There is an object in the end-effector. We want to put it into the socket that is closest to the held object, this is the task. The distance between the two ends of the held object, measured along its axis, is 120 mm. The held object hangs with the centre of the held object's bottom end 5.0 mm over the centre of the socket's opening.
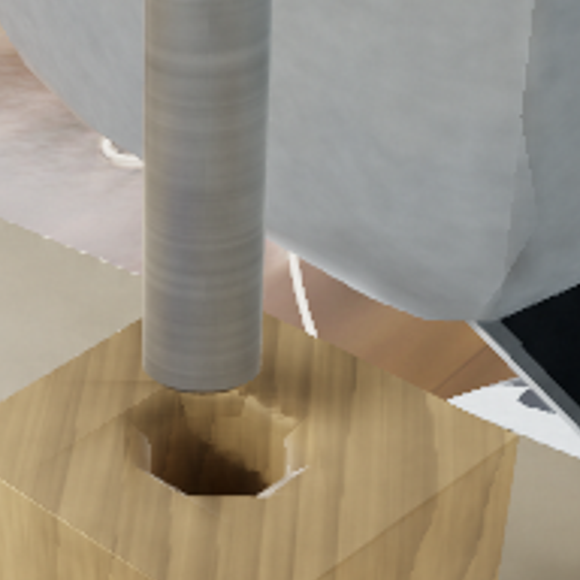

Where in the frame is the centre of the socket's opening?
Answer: x=218, y=436

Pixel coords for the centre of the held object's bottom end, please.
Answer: x=201, y=371

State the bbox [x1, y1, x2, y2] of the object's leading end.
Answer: [142, 346, 260, 398]

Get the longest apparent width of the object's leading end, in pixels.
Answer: 118 px

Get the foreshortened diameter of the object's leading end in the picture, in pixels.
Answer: 51 px

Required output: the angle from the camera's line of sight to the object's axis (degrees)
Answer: 63°

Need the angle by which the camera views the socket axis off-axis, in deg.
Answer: 51°

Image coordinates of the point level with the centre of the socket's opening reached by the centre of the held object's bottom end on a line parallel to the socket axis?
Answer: x=199, y=423

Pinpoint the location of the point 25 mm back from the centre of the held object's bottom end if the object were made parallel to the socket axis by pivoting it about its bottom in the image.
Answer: x=207, y=75

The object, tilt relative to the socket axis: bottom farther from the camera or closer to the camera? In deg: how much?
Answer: closer, 10°

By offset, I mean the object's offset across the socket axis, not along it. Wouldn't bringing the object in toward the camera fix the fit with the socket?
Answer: Yes

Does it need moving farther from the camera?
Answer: No.

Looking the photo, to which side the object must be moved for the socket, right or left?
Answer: Right

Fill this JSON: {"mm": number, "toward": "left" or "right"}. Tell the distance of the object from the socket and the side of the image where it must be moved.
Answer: {"mm": 1.4, "toward": "right"}
